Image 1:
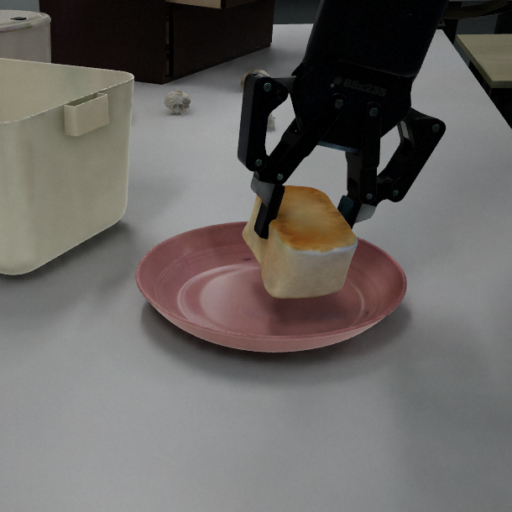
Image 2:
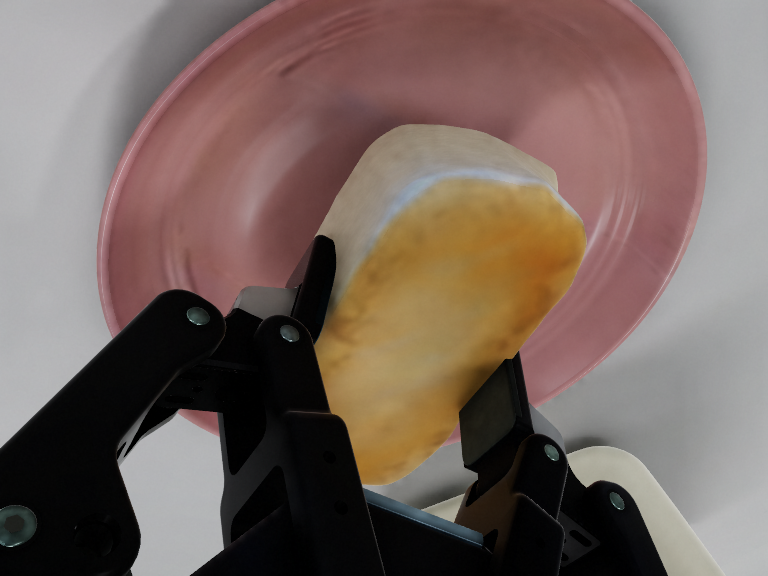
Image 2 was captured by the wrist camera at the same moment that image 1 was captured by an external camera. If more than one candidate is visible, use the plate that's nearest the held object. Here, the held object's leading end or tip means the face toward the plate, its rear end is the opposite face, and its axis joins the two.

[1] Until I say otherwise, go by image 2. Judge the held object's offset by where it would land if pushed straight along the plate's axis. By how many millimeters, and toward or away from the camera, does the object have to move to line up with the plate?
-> 14 mm away from the camera.
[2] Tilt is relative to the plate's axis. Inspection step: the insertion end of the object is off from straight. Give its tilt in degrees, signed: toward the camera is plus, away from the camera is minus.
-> -6°
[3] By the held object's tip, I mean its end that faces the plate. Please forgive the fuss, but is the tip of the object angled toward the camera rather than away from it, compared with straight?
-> No
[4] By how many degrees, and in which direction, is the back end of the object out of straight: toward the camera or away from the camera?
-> 6°, toward the camera
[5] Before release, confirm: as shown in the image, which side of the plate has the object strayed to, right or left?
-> Left
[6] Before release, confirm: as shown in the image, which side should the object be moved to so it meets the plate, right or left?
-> Right
